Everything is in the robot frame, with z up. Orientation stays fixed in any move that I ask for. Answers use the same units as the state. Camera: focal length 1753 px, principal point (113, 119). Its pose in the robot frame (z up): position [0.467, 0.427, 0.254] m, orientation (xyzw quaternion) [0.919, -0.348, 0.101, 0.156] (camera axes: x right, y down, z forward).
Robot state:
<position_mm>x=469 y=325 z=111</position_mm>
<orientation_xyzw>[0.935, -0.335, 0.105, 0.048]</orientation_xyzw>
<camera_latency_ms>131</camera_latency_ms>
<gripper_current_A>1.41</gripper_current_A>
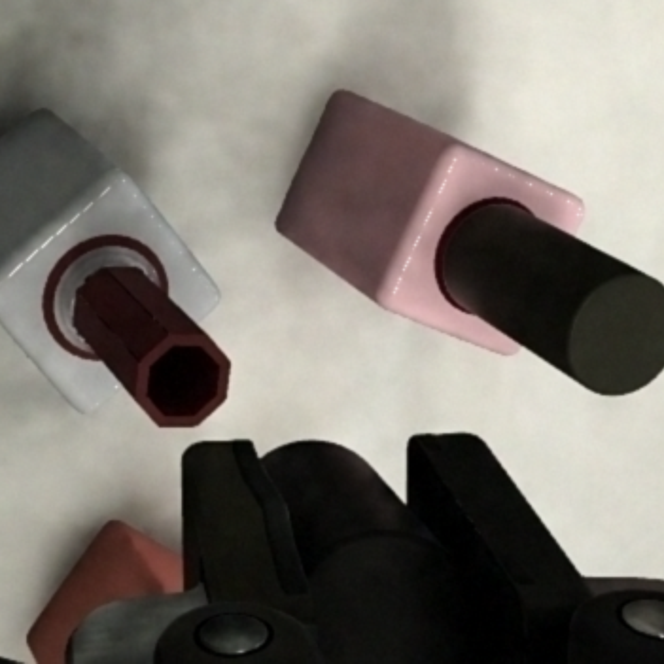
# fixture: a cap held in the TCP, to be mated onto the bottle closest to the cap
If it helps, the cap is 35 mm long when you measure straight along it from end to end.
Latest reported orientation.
[0.935, -0.335, 0.105, 0.048]
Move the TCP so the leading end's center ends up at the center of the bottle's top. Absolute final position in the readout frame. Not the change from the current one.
x=469 y=327 z=74
